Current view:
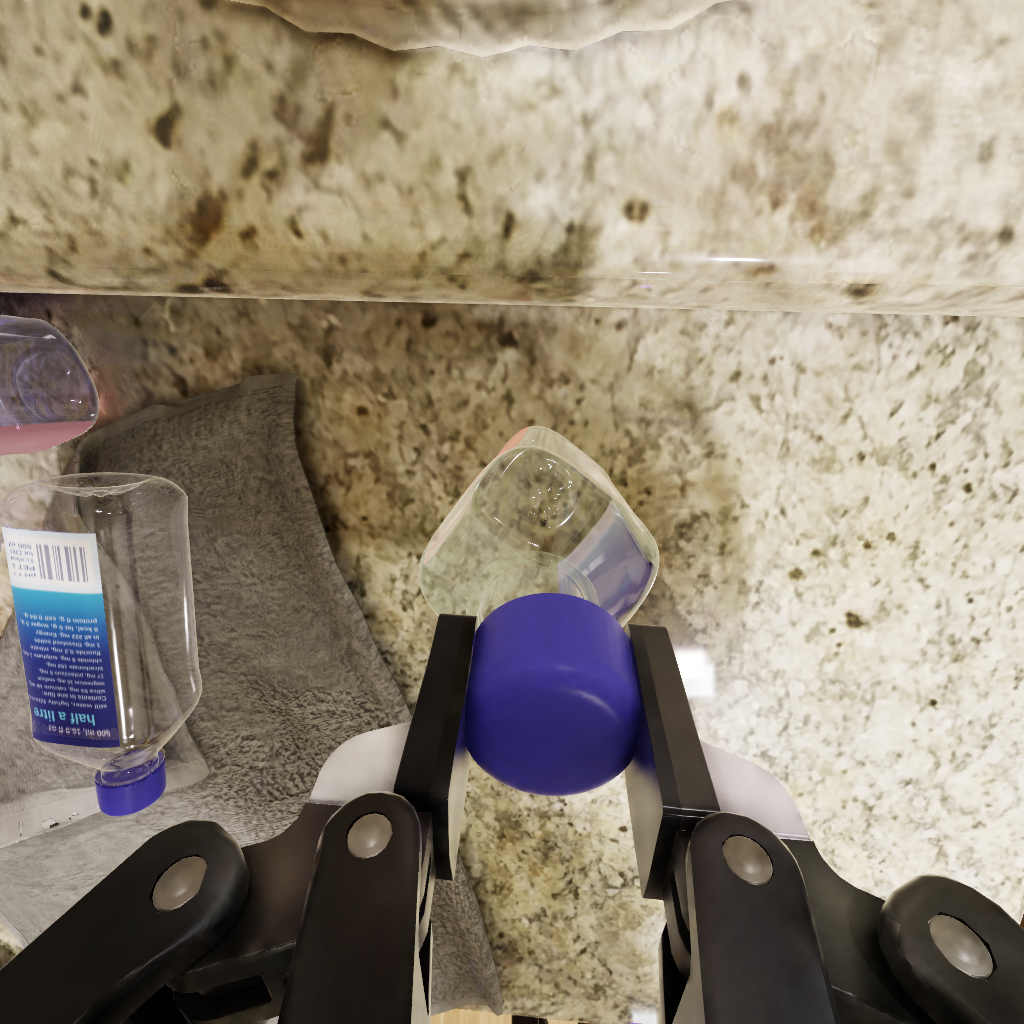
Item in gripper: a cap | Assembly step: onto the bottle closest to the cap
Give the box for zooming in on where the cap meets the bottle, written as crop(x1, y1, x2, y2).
crop(430, 510, 700, 780)
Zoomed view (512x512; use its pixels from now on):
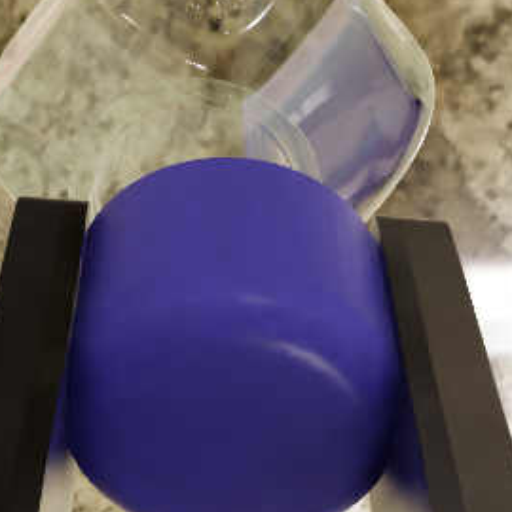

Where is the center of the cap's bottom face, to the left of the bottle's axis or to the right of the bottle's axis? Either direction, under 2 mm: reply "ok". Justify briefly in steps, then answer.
Leading end at (227,282), bottle at (191,253)
Gap along the axis ≈ 7.3 mm
Pushed straight on, it lands at (227,249)
Its miss has a component of 36.7 px right
Scale that way ≈ 9.09 px/mm
Offset = 36.7 / 9.09 = 4.0 mm
Answer: Right

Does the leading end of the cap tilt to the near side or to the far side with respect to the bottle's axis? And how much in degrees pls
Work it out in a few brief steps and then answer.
Leading end at (227,282)
20 mm back along its center line: (228,444)
If it were straight, that would be at (228,402)
The difference has a component of 45.1 px to the far side
At about 10.54 px/mm, that's 45.1 / 10.54 = 4.3 mm
Its back end leans asin(4.3 / 20) = 12° that way, so its leading end points to the near side
Answer: 12° to the near side

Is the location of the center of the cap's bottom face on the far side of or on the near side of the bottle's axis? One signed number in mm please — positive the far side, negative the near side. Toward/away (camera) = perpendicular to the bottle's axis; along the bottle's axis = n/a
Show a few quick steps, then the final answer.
Leading end at (227,282), bottle at (191,253)
Gap along the axis ≈ 7.3 mm
Pushed straight on, it lands at (227,249)
Its miss has a component of 6.1 px to the near side
Scale that way ≈ 8.34 px/mm
Offset = 6.1 / 8.34 = 0.7 mm
Answer: -0.7

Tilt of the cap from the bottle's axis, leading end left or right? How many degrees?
1° left

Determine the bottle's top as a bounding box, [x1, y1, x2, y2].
[76, 144, 307, 357]

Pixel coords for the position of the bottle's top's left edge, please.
(75,247)

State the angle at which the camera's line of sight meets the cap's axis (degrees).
41

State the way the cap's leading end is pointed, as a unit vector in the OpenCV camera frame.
[0.06, -0.42, 0.90]
